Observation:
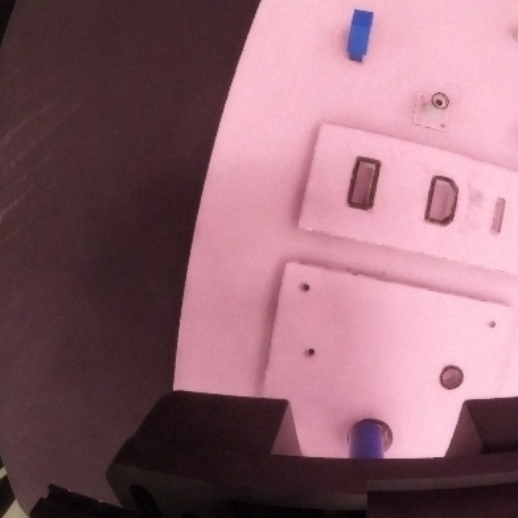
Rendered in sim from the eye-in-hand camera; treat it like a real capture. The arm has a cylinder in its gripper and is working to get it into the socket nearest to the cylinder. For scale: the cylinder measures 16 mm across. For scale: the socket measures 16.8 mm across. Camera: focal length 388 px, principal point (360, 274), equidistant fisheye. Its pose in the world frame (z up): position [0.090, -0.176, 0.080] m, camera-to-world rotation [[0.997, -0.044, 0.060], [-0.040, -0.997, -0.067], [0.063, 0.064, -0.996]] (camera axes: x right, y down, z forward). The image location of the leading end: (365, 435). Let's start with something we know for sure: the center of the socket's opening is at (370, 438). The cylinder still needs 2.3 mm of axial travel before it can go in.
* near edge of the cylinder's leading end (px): (363, 420)
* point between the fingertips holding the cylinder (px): (363, 470)
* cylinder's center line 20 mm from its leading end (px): (365, 456)
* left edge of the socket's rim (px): (353, 441)
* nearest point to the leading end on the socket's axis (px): (370, 440)
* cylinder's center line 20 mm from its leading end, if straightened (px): (369, 455)
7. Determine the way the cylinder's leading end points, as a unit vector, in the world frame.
[0.07, 0.02, -1.00]
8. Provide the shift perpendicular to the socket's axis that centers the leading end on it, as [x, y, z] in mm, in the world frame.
[2.3, -3.2, 0.0]
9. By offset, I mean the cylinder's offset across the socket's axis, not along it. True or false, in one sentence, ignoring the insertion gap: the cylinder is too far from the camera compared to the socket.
False, it is not too far from the camera.
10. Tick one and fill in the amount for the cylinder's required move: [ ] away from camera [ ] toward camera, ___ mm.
Away from camera, 3.5 mm
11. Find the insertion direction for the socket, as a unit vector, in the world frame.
[0.00, 0.00, -1.00]
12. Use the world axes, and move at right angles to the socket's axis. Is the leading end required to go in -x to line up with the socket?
no
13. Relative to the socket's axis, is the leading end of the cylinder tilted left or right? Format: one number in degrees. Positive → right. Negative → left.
4
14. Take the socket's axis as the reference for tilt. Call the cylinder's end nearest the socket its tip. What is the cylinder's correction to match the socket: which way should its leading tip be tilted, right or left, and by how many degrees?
Left, 4 degrees
